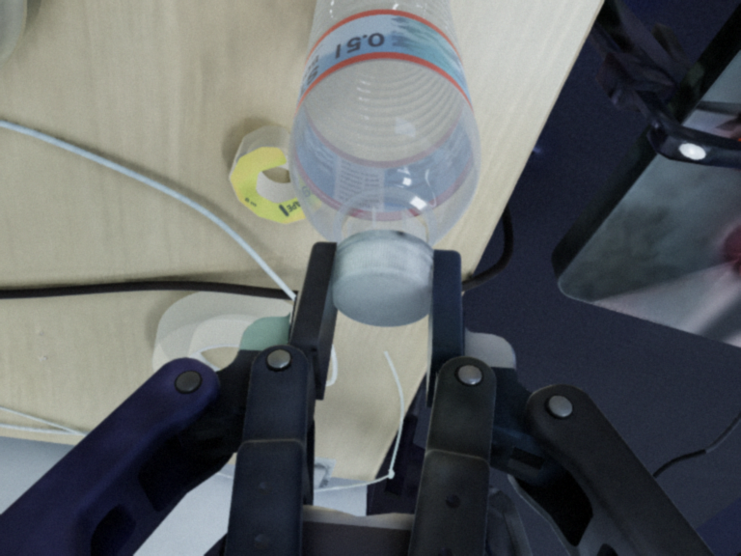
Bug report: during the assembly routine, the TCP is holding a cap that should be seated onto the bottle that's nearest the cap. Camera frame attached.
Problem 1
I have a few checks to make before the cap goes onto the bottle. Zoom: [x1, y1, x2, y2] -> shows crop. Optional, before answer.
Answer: [290, 170, 470, 350]
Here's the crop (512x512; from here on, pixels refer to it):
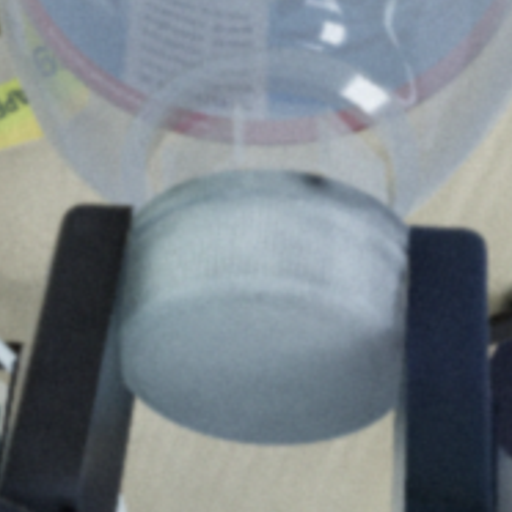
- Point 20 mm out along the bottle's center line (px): (271, 394)
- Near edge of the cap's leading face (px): (268, 166)
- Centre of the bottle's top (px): (270, 245)
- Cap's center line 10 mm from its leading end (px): (264, 351)
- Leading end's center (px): (271, 265)
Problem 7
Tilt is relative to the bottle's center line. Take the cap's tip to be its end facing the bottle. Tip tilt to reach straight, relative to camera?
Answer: 10° away from the camera.
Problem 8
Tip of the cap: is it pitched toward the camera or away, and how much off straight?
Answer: Toward, 10°
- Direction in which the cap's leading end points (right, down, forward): [0.08, -0.81, 0.58]
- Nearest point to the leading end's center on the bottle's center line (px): (270, 277)
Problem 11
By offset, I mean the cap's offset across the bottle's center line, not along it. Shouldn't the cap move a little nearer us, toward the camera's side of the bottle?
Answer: No
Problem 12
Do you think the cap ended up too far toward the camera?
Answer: Yes
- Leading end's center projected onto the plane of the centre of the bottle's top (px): (271, 232)
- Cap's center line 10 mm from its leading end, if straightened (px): (272, 339)
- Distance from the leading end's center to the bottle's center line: 1.7 mm
